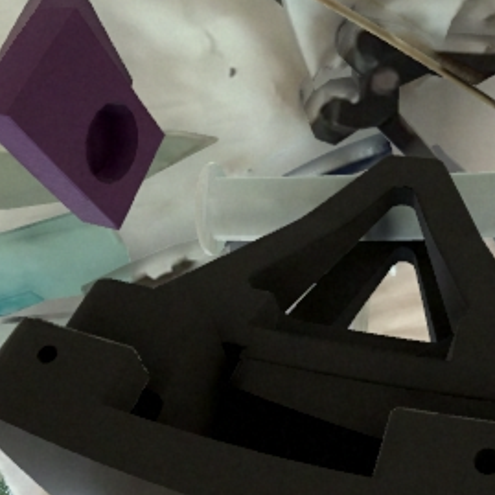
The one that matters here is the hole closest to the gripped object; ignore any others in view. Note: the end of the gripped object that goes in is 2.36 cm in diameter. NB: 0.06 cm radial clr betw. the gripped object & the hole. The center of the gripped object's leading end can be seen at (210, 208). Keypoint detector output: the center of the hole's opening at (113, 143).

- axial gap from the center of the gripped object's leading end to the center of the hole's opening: 41.8 mm

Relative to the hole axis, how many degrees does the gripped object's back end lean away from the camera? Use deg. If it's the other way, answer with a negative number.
11

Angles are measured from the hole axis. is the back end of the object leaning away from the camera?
yes
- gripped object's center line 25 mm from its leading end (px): (306, 208)
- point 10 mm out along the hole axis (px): (138, 146)
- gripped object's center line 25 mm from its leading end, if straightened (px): (300, 224)

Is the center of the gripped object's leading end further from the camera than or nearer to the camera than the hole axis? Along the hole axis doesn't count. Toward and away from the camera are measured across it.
nearer

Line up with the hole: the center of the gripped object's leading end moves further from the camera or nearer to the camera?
further
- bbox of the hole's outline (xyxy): [85, 102, 138, 183]
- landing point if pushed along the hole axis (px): (88, 185)
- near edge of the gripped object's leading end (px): (194, 206)
